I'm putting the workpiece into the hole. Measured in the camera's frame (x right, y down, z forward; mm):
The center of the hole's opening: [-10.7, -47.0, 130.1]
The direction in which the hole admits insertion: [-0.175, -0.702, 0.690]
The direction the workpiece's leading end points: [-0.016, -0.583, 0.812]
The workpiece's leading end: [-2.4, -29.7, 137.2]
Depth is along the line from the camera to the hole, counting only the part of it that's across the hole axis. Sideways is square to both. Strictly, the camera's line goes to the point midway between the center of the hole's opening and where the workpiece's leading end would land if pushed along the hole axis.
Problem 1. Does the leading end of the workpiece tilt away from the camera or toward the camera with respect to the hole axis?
Away

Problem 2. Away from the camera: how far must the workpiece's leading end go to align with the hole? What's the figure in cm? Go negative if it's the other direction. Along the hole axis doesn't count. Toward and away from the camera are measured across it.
-1.83

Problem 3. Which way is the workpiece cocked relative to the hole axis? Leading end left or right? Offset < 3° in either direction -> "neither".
Right

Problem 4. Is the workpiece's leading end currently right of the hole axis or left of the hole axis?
Right
